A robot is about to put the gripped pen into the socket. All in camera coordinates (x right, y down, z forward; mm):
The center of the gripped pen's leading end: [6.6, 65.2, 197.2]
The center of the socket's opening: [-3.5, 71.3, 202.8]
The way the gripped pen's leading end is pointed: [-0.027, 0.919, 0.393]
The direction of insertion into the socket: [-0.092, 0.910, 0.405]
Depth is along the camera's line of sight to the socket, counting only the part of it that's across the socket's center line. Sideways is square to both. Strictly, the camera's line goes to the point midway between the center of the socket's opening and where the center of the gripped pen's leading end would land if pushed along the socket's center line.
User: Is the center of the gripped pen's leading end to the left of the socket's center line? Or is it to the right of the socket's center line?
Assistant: right
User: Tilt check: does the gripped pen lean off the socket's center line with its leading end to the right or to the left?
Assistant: right
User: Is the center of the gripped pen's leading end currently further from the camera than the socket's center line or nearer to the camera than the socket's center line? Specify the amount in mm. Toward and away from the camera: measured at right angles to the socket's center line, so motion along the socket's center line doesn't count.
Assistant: 2 mm nearer
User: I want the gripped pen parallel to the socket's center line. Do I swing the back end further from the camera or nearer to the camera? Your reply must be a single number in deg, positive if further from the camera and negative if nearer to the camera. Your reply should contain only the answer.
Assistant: 0
